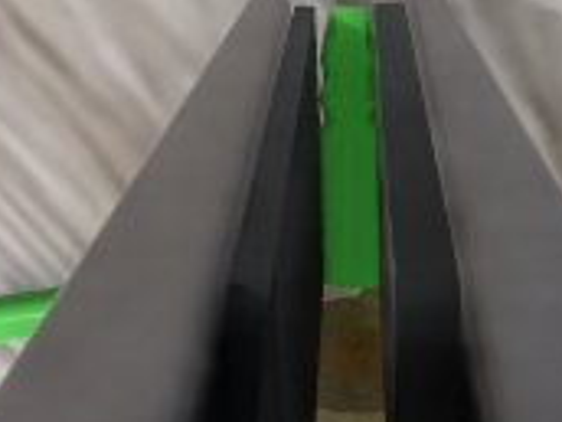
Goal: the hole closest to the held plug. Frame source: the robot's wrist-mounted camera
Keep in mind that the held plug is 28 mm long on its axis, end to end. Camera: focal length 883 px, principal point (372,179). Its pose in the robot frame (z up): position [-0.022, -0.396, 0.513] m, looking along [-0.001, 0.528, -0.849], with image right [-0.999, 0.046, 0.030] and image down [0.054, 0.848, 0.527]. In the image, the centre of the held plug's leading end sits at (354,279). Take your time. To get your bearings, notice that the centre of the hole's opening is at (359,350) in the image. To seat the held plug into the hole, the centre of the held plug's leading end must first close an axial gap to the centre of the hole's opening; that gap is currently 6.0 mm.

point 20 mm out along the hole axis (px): (353,188)
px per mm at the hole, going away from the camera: 6.6
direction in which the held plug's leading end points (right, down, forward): [0.02, 0.99, 0.16]
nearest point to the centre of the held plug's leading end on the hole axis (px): (357,305)
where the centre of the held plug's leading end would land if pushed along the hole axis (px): (356,323)

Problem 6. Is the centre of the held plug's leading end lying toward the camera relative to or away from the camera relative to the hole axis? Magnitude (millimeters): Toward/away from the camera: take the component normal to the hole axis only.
away, 4.2 mm

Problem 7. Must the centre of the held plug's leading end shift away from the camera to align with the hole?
no

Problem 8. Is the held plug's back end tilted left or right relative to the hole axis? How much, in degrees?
right, 1 degree

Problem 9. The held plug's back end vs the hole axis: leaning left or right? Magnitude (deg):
right, 1 degree

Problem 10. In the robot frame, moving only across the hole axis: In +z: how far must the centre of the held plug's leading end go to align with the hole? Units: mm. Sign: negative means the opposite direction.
4.2

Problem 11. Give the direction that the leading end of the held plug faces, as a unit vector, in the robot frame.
[0.03, 0.92, 0.39]

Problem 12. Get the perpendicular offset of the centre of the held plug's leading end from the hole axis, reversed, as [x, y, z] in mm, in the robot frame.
[-0.2, 0.0, 4.2]

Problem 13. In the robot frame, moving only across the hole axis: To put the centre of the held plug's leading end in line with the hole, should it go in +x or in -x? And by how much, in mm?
-x, 0.2 mm

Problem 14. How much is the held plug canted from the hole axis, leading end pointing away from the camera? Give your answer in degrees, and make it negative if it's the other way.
-23

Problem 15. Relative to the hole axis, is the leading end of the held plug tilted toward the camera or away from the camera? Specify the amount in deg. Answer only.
toward, 23 degrees
